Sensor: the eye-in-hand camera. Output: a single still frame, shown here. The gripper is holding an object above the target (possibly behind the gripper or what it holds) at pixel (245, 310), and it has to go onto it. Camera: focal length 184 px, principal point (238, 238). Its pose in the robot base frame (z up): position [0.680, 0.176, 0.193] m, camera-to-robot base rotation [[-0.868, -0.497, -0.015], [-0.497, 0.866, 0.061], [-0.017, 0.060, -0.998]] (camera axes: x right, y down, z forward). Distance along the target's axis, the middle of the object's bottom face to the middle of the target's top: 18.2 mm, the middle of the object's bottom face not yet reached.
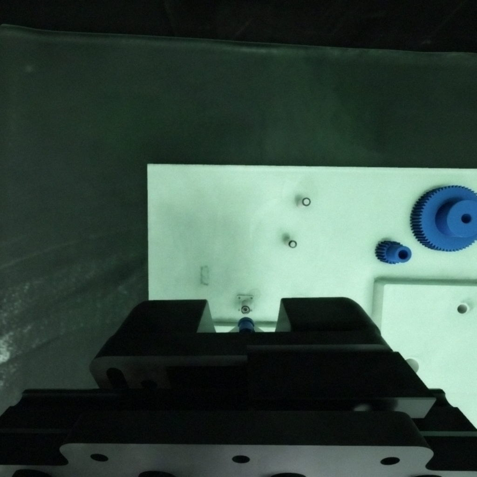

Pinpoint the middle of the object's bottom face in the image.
(246, 324)
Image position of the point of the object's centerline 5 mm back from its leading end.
(246, 328)
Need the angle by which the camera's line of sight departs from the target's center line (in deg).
25
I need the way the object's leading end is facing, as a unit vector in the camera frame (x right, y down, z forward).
[0.03, -0.15, 0.99]
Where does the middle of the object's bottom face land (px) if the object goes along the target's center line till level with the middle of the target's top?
(245, 314)
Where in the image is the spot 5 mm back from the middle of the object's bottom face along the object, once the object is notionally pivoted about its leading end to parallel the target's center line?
(246, 327)
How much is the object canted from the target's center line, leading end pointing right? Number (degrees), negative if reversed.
1
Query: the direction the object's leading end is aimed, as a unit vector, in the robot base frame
[0.03, -0.08, -1.00]
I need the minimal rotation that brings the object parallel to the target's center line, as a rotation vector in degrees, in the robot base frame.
[5, 2, 0]
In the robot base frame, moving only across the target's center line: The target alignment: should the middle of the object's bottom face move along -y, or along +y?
-y
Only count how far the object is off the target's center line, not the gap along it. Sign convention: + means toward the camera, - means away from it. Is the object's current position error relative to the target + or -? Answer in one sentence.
The error is -.
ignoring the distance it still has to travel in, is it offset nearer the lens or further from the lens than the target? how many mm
further from the lens, 4 mm
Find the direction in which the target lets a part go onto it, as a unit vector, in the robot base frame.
[0.00, 0.00, -1.00]
